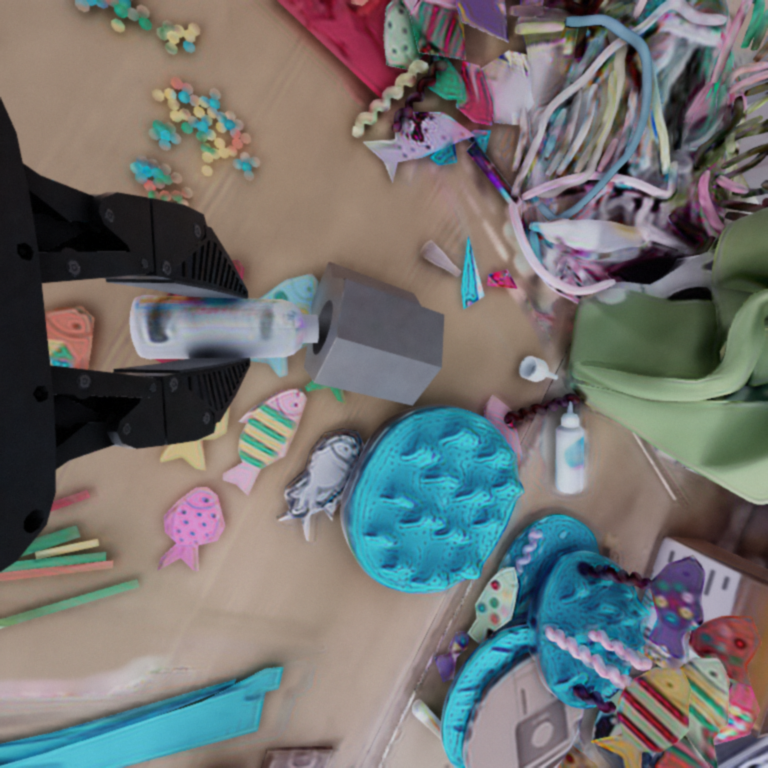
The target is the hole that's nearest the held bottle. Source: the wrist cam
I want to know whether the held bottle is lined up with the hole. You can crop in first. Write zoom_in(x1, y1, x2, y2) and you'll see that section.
zoom_in(60, 120, 410, 470)
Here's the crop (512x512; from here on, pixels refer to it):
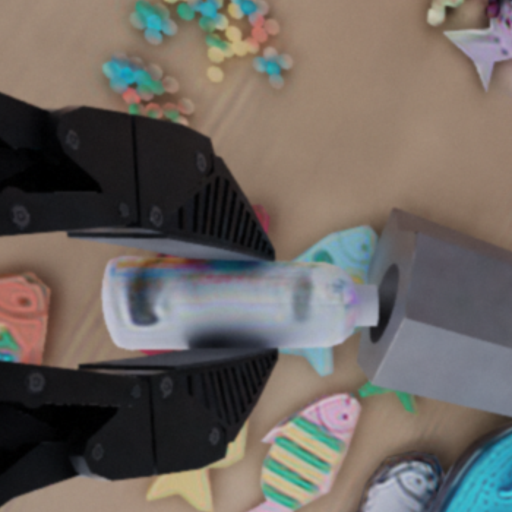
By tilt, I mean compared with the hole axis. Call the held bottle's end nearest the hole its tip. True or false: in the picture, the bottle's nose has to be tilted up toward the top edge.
False
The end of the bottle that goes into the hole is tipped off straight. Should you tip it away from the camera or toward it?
away
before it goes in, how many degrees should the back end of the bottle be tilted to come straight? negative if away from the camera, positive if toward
+5°
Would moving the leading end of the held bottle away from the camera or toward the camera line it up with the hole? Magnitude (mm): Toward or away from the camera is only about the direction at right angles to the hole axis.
Can't tell exactly from this view: somewhere between 1 mm toward and 9 mm away. I'd look again from closer, or from another side.
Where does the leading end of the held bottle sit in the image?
(375, 305)
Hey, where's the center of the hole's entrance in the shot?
(383, 303)
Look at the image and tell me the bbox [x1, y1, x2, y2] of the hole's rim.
[369, 263, 398, 343]
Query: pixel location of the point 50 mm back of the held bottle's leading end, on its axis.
(233, 304)
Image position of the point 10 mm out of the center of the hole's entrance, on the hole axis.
(358, 296)
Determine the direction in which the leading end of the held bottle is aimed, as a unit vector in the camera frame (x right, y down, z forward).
[0.95, -0.04, 0.30]
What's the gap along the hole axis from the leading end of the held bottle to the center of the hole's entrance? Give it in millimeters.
3 mm
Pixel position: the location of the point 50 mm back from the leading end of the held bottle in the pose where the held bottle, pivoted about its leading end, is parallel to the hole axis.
(236, 264)
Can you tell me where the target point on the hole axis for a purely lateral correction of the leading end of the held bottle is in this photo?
(375, 300)
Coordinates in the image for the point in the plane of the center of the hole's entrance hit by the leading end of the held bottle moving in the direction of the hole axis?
(384, 308)
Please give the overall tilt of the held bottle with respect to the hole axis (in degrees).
17 degrees
